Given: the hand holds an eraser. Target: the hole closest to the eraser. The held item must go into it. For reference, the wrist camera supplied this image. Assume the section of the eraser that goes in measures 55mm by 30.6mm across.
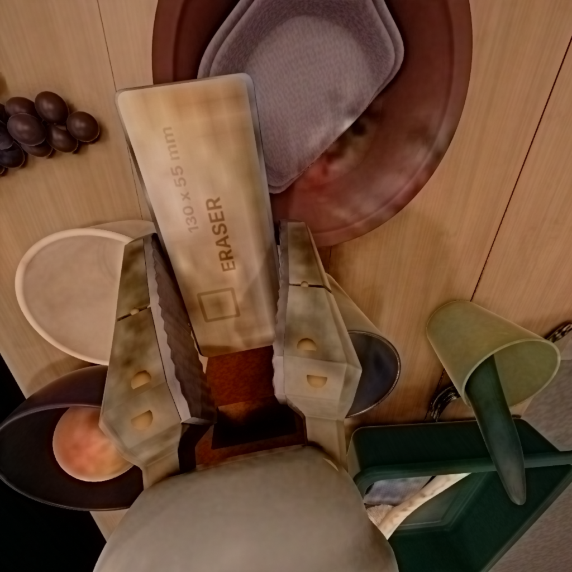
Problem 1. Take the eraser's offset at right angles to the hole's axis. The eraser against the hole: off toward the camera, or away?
away
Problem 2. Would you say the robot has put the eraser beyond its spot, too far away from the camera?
Yes
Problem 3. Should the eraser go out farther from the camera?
No
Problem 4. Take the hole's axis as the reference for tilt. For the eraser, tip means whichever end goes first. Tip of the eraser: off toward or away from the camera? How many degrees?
Toward, 5°
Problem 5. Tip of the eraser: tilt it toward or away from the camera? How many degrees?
Away, 5°
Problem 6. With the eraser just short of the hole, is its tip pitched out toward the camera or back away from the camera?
Out toward the camera
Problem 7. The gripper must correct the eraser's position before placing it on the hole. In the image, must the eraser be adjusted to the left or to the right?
To the left
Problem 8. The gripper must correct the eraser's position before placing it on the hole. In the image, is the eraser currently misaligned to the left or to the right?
To the right
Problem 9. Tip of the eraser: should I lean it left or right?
Right.
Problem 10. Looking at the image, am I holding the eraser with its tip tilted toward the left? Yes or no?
Yes
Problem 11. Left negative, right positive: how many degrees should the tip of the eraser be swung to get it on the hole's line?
2°
